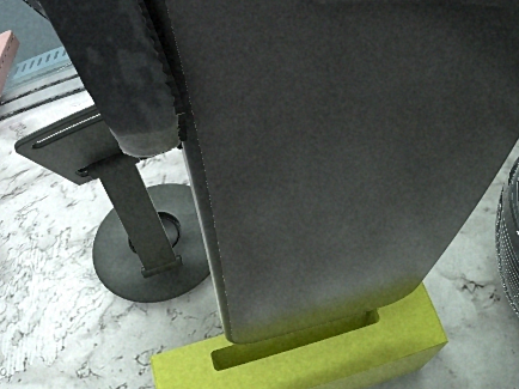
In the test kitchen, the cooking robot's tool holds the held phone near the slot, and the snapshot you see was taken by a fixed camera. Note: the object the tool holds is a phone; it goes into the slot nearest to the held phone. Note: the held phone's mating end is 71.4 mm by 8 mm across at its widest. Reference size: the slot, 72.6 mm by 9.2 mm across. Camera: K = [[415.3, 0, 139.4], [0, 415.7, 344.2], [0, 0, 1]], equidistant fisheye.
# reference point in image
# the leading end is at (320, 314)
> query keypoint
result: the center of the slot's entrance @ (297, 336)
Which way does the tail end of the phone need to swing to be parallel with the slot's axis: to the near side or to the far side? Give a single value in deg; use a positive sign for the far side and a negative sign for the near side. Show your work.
If it were straight, the phone would be seen about 23° from end-on
It's seen about 23° from end-on
Its tail end leans 23 - 23 = 0°
Answer: 0
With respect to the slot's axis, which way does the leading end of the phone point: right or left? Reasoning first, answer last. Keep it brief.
Leading end at (320, 314)
50 mm back along its center line: (348, 242)
If it were straight, that would be at (330, 237)
The difference has a component of 18.5 px right
At about 3.93 px/mm, that's 18.5 / 3.93 = 4.7 mm
Its tail end leans asin(4.7 / 50) = 5° that way, so its leading end points left
Answer: left
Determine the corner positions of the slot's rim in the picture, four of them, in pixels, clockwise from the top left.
(209, 351), (373, 301), (381, 321), (215, 372)
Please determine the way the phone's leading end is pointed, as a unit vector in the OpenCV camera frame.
[0.25, 0.29, 0.92]
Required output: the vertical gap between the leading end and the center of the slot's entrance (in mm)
21.8 mm
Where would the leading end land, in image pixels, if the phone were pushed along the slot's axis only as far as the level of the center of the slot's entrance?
(316, 335)
